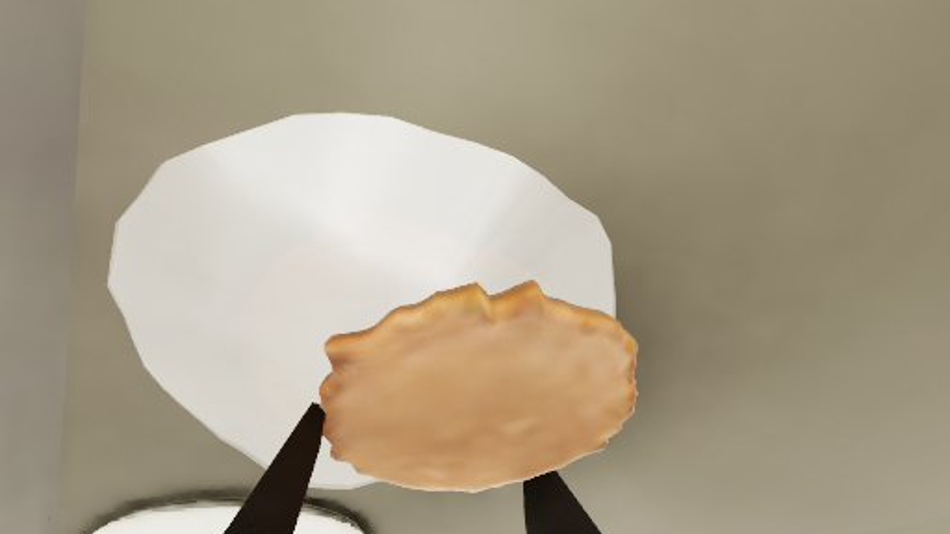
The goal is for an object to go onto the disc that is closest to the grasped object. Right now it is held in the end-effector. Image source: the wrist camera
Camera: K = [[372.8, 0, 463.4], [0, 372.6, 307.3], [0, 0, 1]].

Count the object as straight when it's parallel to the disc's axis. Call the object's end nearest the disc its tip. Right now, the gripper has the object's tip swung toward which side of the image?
Right

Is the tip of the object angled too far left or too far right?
Too far right

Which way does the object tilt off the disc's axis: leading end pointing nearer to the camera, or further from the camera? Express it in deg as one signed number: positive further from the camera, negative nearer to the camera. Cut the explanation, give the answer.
-5

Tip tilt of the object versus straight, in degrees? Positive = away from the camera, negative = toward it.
-5°

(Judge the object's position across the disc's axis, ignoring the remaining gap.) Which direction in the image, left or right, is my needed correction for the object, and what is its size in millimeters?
Left, 23.7 mm

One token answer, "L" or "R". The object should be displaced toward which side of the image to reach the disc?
L

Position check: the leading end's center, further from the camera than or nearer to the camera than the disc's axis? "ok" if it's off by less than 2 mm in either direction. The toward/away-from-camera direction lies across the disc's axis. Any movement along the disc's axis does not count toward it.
further

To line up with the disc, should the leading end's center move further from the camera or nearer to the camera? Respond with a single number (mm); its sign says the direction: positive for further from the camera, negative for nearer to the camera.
-10.5
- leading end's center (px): (478, 402)
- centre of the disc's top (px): (394, 369)
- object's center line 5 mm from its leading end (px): (480, 417)
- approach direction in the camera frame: [-0.12, -0.60, 0.79]
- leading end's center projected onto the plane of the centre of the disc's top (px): (475, 385)
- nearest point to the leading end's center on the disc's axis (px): (394, 387)
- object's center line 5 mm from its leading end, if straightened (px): (481, 416)
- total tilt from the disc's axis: 5°
